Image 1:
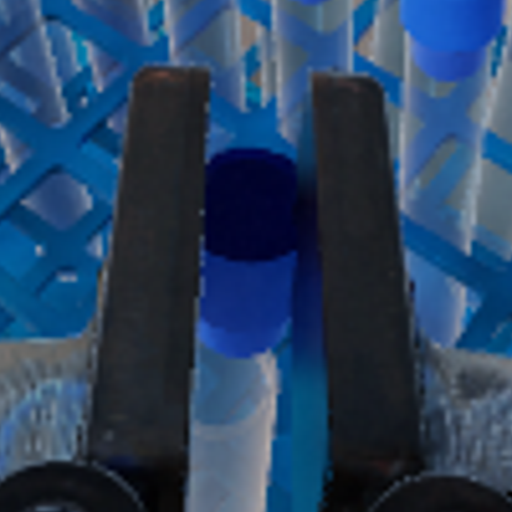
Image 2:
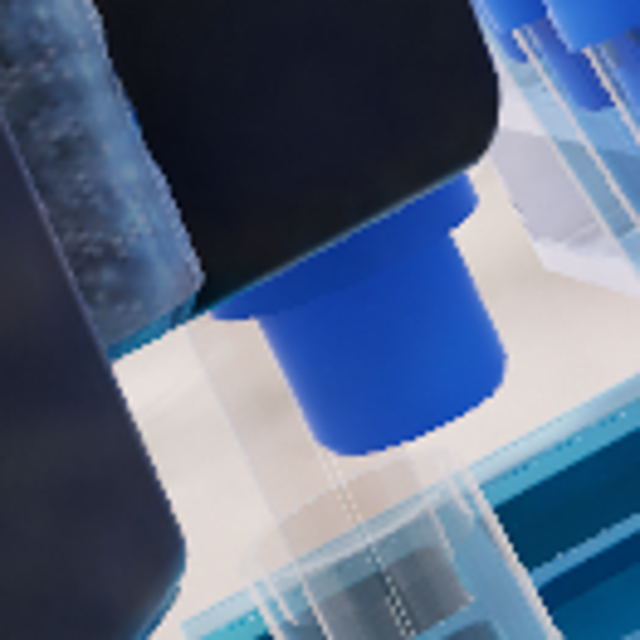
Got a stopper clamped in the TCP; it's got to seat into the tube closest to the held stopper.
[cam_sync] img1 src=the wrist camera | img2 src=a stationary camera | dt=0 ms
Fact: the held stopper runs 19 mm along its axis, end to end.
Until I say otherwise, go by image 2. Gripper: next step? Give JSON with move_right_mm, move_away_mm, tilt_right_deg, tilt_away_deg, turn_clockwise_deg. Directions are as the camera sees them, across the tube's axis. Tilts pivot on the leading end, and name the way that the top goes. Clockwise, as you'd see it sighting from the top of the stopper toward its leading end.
{"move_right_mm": -5.1, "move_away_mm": -1.5, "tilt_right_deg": -4, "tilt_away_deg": -2, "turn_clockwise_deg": 0}
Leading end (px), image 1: (240, 318)
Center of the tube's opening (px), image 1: (219, 376)
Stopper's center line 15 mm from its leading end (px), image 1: (247, 227)
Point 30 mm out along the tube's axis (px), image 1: (226, 205)
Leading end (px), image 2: (419, 413)
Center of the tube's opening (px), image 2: (349, 514)
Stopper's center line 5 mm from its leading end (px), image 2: (374, 319)
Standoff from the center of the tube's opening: 2 mm
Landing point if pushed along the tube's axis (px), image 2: (441, 454)
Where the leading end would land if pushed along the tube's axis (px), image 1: (239, 329)

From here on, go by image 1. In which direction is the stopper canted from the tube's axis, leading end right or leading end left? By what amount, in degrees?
Left, 1°

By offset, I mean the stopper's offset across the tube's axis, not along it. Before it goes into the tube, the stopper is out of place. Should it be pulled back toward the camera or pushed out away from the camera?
Pulled back

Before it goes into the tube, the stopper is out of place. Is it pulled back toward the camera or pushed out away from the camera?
Pushed out

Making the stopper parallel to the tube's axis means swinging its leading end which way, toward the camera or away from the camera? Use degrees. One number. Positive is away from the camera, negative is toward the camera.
+4

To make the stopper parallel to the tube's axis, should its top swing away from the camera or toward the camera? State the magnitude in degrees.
Toward, 4°
